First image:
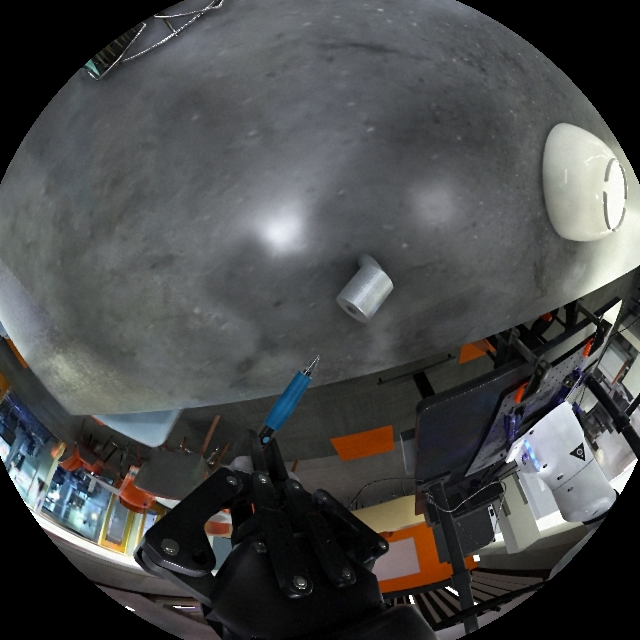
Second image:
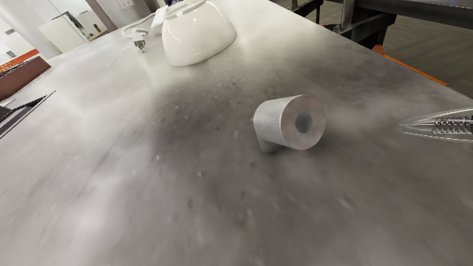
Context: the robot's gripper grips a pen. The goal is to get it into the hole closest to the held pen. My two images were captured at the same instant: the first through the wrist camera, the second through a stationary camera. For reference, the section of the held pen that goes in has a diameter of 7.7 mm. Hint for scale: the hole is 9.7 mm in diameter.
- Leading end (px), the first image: [318, 355]
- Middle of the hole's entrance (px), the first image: [351, 310]
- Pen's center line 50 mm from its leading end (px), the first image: [275, 420]
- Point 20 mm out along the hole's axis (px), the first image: [332, 334]
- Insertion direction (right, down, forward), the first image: [0.63, -0.76, 0.15]
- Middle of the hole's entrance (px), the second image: [304, 122]
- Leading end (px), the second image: [402, 126]
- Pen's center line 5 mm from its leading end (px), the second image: [428, 125]
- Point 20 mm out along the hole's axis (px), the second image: [343, 125]
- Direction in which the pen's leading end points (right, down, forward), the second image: [-0.36, -0.01, 0.93]
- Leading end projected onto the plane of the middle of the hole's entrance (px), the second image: [308, 121]
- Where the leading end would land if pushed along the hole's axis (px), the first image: [353, 312]
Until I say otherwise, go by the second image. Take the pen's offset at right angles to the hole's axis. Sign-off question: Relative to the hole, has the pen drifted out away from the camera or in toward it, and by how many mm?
Out away from the camera, 2.3 mm
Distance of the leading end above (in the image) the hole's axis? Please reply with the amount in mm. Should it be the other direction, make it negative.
0.8
